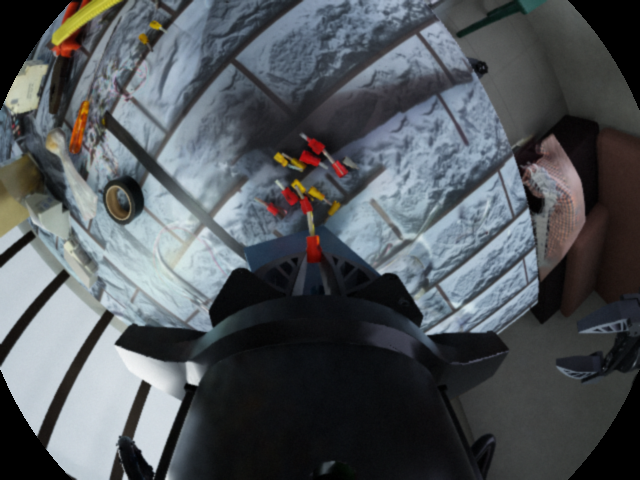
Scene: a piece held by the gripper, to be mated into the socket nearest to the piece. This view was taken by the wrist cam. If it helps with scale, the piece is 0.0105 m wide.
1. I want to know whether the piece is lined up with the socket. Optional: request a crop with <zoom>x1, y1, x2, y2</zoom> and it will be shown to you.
<zoom>250, 210, 380, 340</zoom>
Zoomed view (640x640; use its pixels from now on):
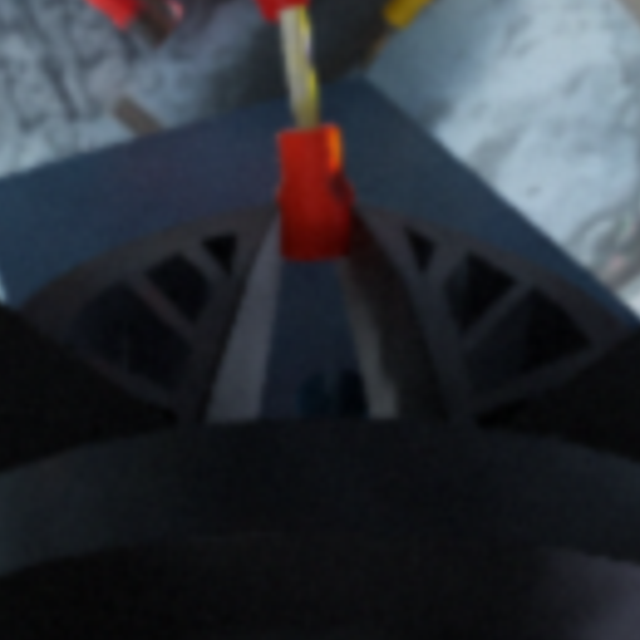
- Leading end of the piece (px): (320, 252)
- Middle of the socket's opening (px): (335, 396)
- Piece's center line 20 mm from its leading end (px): (306, 102)
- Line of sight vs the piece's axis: 79°
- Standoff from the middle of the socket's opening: 23 mm
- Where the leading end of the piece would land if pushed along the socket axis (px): (334, 383)
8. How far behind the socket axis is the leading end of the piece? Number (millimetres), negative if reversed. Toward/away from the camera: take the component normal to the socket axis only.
3
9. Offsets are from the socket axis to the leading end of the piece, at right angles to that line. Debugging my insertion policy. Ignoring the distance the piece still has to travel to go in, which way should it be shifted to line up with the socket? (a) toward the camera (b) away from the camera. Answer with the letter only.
a
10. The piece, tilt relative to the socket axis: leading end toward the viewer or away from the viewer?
Toward
